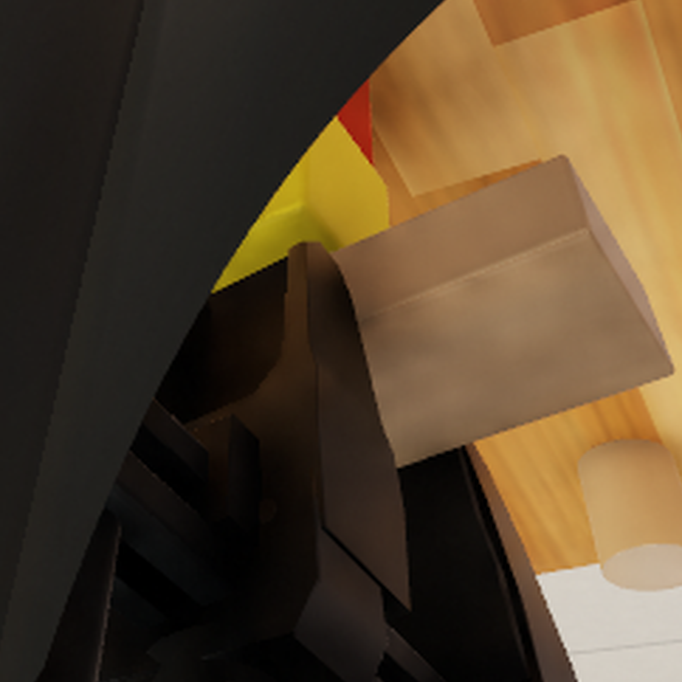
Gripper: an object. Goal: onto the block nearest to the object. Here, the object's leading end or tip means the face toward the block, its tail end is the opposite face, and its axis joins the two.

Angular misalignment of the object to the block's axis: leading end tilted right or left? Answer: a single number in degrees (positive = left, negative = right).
0

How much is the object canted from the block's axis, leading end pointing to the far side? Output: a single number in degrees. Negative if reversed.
+5

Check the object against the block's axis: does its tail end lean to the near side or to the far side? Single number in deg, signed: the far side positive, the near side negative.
-5

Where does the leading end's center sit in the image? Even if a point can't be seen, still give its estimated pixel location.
[322, 335]

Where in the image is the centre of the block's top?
[268, 295]

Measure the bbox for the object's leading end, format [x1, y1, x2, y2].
[31, 149, 645, 475]

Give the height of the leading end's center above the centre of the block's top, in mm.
5.6

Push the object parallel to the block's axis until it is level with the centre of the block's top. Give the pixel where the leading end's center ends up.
[322, 304]

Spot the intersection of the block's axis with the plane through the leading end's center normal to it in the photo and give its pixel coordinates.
[265, 326]
